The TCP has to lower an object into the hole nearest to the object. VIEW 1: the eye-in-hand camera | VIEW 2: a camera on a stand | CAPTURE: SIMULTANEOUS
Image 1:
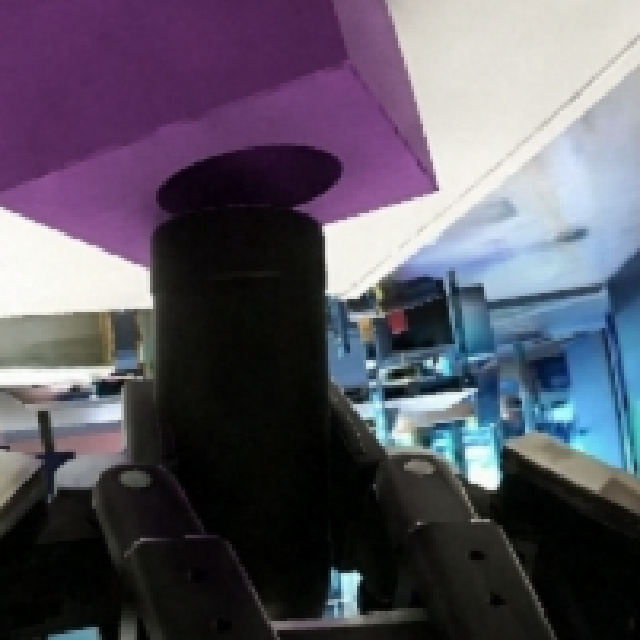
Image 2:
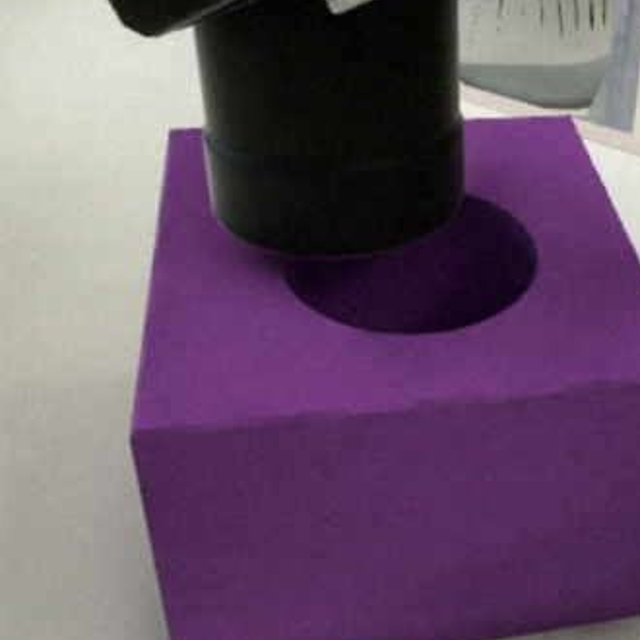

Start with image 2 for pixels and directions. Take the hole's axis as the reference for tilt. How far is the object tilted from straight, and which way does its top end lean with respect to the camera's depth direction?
7.2 degrees, top end away from the camera

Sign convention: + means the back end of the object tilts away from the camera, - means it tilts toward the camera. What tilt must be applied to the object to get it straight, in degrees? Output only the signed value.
-7.2

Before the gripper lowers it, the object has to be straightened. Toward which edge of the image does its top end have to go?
Right

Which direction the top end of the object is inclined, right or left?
It is inclined to the left.

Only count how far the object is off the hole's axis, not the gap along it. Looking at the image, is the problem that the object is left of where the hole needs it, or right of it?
It's left of it.

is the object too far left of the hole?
yes

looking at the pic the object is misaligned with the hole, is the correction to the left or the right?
to the right

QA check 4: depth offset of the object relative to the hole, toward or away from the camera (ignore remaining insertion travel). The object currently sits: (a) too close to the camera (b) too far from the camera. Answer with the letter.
b

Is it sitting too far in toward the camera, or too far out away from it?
Too far out away from it

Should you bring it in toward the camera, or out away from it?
In toward the camera
